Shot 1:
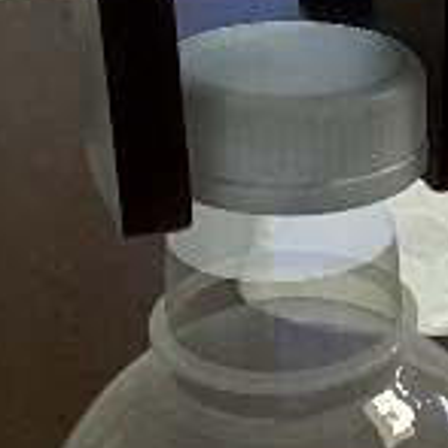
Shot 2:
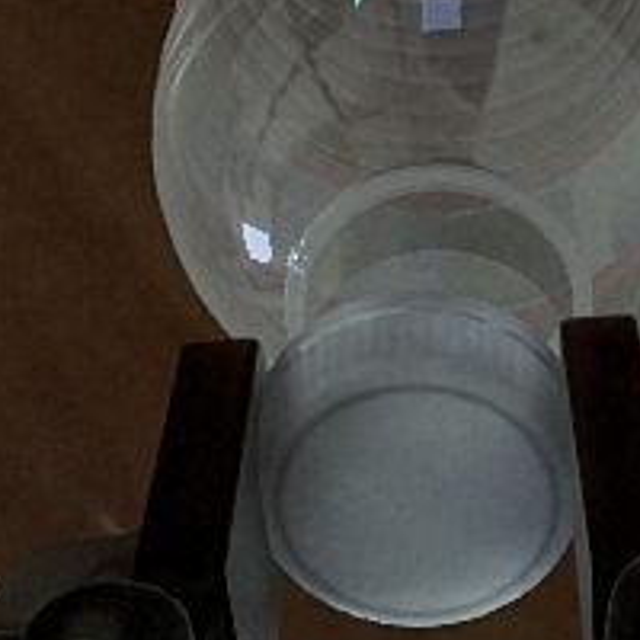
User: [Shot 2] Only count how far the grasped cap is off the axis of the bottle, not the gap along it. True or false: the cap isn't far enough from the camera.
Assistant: False

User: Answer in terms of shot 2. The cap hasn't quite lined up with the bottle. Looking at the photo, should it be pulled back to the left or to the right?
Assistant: It should be pulled back to the right.

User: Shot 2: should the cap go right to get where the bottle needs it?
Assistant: yes

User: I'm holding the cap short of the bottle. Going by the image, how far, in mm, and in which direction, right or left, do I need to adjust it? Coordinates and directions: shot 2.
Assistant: 2 mm, right
